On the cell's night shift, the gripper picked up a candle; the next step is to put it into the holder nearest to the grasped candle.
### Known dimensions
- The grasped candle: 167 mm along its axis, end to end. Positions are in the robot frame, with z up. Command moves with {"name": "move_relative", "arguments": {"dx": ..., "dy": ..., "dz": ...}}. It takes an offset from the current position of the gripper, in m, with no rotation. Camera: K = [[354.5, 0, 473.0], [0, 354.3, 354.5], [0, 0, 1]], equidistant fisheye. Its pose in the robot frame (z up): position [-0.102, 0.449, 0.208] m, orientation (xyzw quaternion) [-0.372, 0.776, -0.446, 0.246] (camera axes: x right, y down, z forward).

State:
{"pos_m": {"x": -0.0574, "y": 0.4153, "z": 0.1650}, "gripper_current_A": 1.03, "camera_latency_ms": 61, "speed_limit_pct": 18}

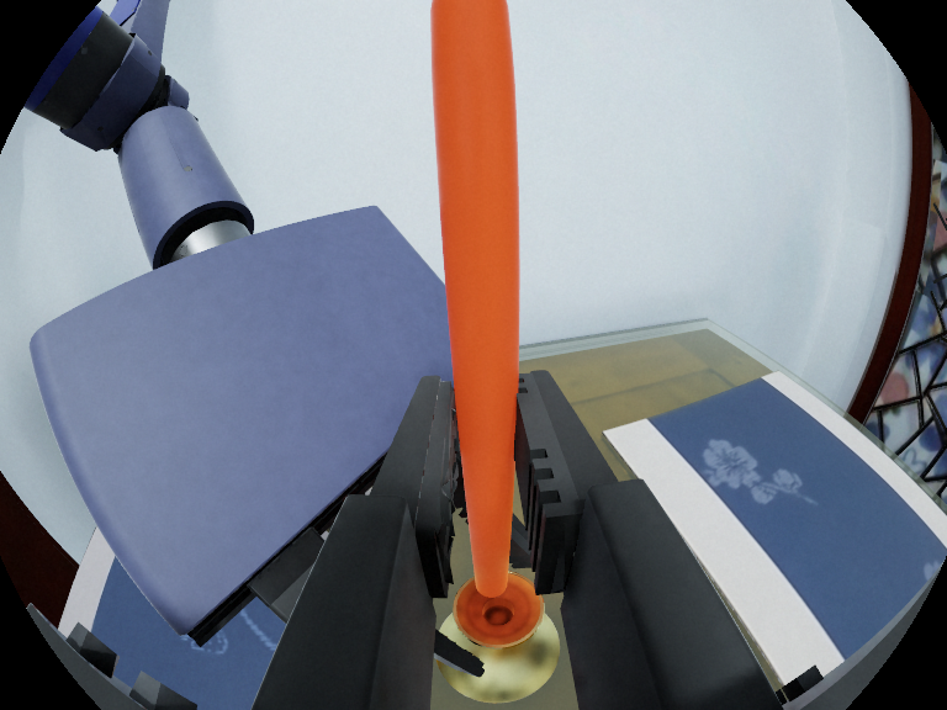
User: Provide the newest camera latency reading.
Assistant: 61 ms
